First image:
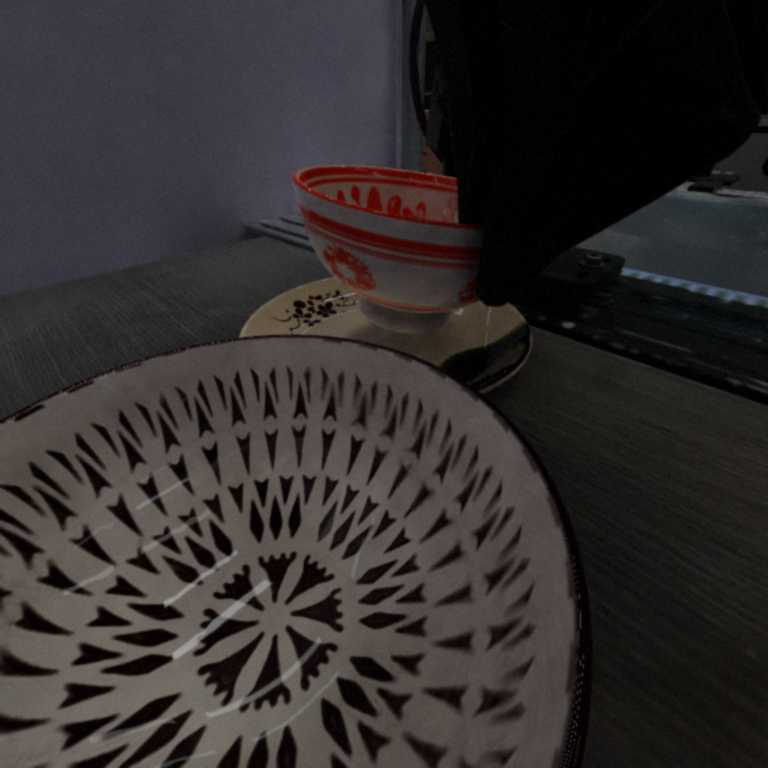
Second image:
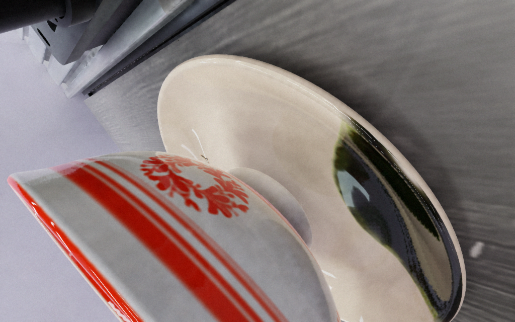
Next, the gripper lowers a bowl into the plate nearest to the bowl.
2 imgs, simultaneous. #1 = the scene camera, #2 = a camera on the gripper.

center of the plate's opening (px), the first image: [383, 321]
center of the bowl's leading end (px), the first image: [404, 312]
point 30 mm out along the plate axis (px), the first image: [382, 265]
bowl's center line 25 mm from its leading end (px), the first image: [412, 266]
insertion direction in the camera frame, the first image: [0.02, 0.81, 0.58]
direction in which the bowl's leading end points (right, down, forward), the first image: [-0.12, 0.80, 0.59]
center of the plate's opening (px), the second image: [265, 216]
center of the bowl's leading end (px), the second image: [263, 213]
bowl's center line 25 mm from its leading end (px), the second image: [225, 255]
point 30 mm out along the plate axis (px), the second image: [221, 266]
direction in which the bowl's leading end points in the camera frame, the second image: [0.58, -0.51, 0.64]
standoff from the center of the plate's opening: 4 mm
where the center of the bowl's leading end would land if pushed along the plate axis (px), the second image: [268, 206]
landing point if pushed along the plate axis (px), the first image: [404, 319]
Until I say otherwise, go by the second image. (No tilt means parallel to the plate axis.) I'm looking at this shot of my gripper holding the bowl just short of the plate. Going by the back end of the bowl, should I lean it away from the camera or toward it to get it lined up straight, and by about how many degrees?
Away from the camera, 8.1°
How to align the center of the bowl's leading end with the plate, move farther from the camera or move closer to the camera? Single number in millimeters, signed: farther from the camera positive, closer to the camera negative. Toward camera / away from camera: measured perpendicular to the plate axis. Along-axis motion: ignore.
+11
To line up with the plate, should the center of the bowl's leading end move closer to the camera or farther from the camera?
farther
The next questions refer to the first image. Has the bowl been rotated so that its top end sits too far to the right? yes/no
yes
